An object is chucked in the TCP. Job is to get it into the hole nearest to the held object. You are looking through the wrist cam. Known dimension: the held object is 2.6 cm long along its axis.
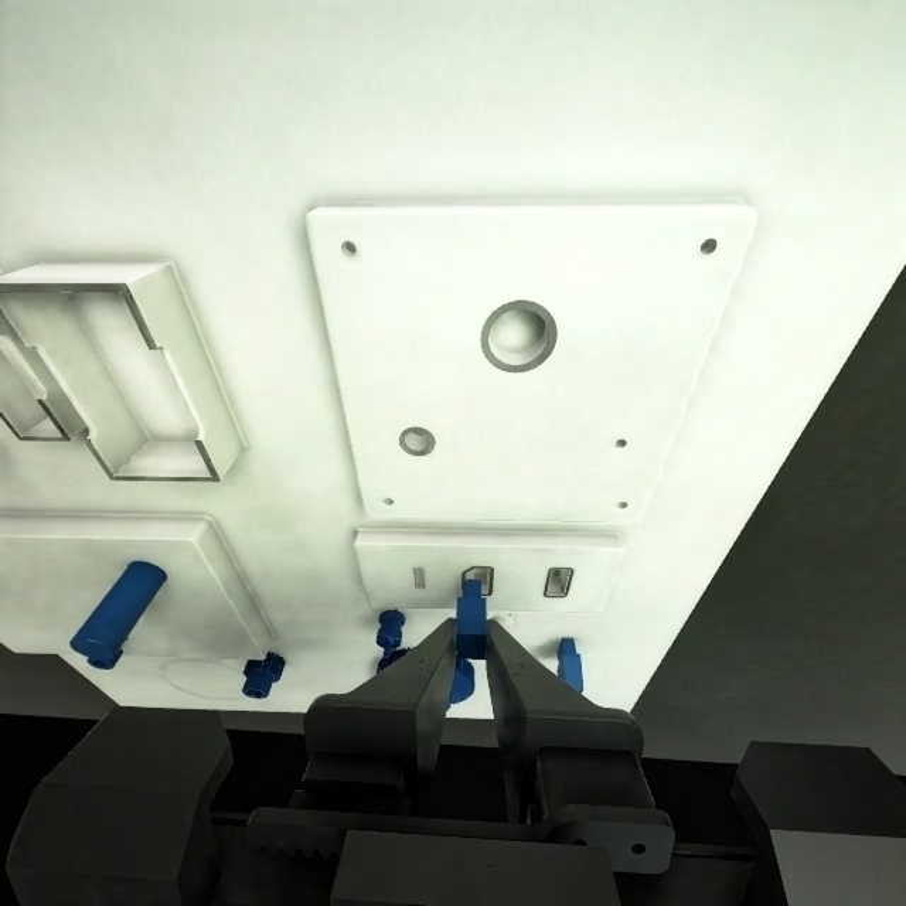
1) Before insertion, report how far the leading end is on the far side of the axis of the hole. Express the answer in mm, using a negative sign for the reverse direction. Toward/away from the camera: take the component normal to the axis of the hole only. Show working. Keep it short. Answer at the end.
Leading end at (472, 589), hole at (477, 581)
Gap along the axis ≈ 5.5 mm
Pushed straight in, it lands at (472, 579)
Its miss has a component of 2.0 px towards the camera
Scale that way ≈ 1.3 px/mm
Offset = 2.0 / 1.3 = 1.5 mm
So: -1.5
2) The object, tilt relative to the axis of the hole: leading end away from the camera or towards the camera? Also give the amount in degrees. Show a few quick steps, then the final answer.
If it were straight, the object would be seen about 56° from end-on
It's seen about 57° from end-on
Its tail end leans 57 - 56 = 1° away from the camera, so its leading end points towards the camera
So: 1 deg towards
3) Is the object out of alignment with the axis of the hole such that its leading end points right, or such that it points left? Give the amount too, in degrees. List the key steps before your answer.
Leading end at (472, 589)
20 mm back along its center line: (471, 632)
If it were straight, that would be at (472, 632)
The difference has a component of 1.0 px left
At about 2.42 px/mm, that's 1.0 / 2.42 = 0.4 mm
Its tail end leans asin(0.4 / 20) = 1° that way, so its leading end points right
So: 1 deg right
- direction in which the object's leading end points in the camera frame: [0.05, -0.63, 0.77]
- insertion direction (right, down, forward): [0.03, -0.62, 0.79]
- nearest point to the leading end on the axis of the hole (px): (477, 591)
